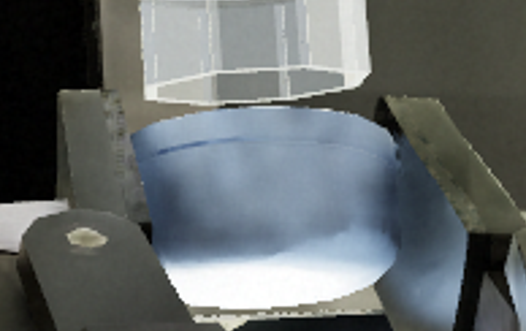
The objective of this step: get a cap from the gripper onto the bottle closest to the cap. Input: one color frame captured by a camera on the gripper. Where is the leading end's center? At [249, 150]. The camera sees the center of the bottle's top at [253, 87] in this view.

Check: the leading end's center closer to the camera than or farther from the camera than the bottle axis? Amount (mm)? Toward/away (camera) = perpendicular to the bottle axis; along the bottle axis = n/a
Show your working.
Leading end at [249, 150], bottle at [253, 87]
Gap along the axis ≈ 7.5 mm
Pushed straight on, it lands at [245, 88]
Its miss has a component of 0.2 px farther from the camera
Scale that way ≈ 1.25 px/mm
Offset = 0.2 / 1.25 = 0.2 mm
So: Farther, 0.2 mm
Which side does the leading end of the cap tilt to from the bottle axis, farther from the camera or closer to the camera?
Farther
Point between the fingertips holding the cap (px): [236, 168]
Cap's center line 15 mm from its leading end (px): [255, 275]
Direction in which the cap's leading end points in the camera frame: [0.02, -0.95, 0.32]
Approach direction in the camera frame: [-0.04, -0.99, 0.12]
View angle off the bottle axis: 82°
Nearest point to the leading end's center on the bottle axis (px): [257, 150]
